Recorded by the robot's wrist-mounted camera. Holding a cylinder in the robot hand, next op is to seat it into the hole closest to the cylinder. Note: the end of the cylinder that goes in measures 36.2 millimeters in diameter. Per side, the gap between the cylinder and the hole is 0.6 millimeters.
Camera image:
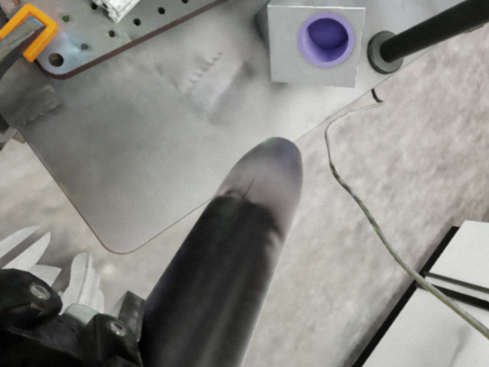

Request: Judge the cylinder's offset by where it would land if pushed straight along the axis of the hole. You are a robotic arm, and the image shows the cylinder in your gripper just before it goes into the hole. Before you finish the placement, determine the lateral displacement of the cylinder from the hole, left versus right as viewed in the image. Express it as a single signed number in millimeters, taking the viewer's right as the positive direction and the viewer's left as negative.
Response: -2.9 mm

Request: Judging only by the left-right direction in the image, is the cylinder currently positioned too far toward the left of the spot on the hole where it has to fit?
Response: Yes

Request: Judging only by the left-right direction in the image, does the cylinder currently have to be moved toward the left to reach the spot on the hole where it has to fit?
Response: No

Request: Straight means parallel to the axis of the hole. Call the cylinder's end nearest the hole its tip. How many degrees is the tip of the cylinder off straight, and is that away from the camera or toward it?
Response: 6.1°, away from the camera

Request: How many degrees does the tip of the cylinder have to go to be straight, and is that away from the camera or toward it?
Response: 6.1°, toward the camera

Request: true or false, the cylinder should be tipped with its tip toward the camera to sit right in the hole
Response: true

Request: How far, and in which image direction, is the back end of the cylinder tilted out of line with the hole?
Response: 4.0° to the left

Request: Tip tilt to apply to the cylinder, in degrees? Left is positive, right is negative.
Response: +4.0°
